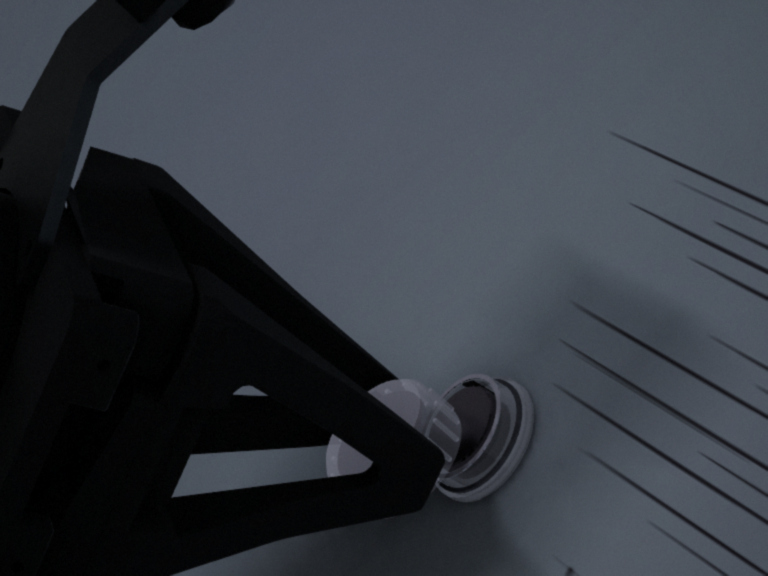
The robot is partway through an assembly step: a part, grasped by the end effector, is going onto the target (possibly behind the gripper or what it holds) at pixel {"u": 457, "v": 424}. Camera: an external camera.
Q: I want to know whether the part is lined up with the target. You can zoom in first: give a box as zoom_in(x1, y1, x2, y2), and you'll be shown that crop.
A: zoom_in(320, 256, 640, 576)
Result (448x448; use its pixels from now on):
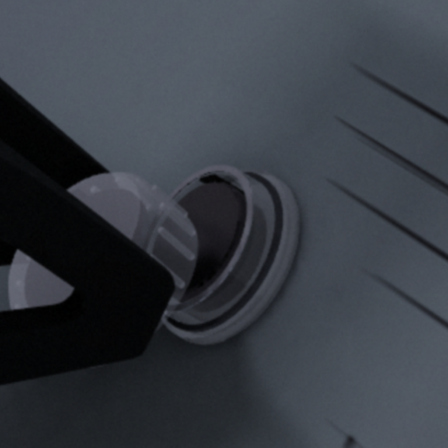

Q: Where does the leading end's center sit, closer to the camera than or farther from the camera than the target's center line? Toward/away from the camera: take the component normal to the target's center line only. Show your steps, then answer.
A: Leading end at (124, 287), target at (192, 236)
Gap along the axis ≈ 3.7 mm
Pushed straight on, it lands at (141, 297)
Its miss has a component of 14.0 px farther from the camera
Scale that way ≈ 3.6 px/mm
Offset = 14.0 / 3.6 = 3.9 mm
So: Farther

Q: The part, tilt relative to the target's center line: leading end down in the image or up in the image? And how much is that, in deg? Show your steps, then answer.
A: Leading end at (124, 287)
10 mm back along its center line: (83, 252)
If it were straight, that would be at (78, 261)
The difference has a component of 10.3 px up in the image
At about 6.39 px/mm, that's 10.3 / 6.39 = 1.6 mm
Its tail end leans asin(1.6 / 10) = 9° that way, so its leading end points down in the image
So: Down, 9 deg
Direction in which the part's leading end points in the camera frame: [0.64, 0.58, 0.50]
